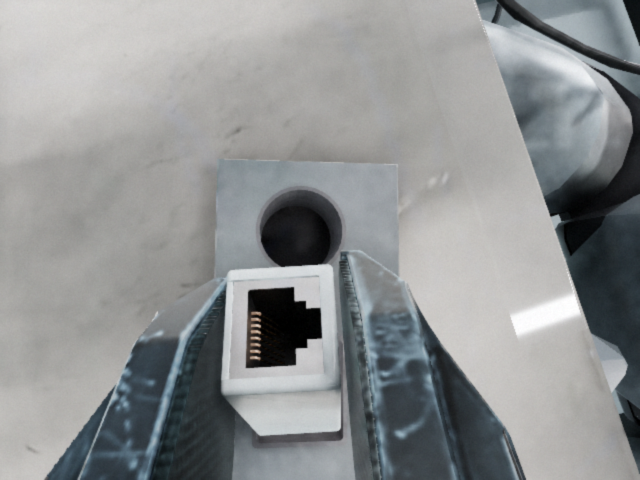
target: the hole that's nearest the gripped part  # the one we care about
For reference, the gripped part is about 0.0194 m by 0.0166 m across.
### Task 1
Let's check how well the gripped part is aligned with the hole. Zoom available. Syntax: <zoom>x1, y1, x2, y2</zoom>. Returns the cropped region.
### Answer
<zoom>110, 170, 420, 480</zoom>
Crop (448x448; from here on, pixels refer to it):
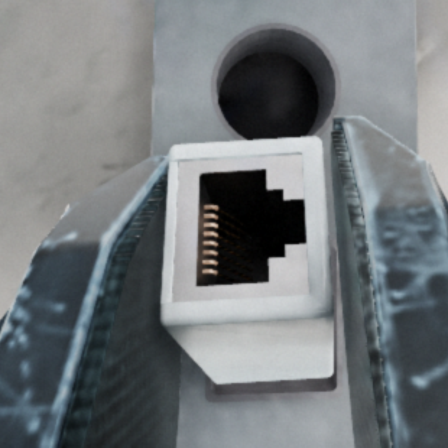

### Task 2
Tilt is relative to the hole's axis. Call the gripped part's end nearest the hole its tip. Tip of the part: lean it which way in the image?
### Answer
Left

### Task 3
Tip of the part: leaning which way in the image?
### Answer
Right

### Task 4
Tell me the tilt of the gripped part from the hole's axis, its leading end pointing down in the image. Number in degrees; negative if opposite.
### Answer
25

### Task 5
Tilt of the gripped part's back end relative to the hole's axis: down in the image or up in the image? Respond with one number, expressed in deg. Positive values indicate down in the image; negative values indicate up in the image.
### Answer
-25

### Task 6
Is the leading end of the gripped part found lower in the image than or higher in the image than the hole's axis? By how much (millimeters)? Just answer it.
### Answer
Higher, 2.8 mm

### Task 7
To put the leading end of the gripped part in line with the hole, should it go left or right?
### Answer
Right

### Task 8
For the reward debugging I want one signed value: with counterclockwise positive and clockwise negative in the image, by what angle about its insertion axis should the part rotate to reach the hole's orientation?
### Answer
-2°

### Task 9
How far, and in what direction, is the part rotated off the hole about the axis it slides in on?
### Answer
2 degrees counterclockwise

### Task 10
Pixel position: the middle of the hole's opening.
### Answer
(275, 319)

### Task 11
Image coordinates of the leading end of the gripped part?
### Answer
(271, 310)

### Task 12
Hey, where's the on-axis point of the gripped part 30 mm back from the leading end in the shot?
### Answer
(250, 239)

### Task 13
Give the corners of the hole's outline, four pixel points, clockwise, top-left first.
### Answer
(213, 247), (336, 245), (337, 391), (211, 395)

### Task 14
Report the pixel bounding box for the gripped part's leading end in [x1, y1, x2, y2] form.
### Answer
[213, 242, 333, 385]

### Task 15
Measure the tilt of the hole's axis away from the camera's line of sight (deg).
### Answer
12 deg

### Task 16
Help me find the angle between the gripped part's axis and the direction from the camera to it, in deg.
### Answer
15 deg

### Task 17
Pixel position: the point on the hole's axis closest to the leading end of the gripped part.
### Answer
(278, 329)

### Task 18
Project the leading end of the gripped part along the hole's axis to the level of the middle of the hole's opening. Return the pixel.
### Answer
(268, 300)
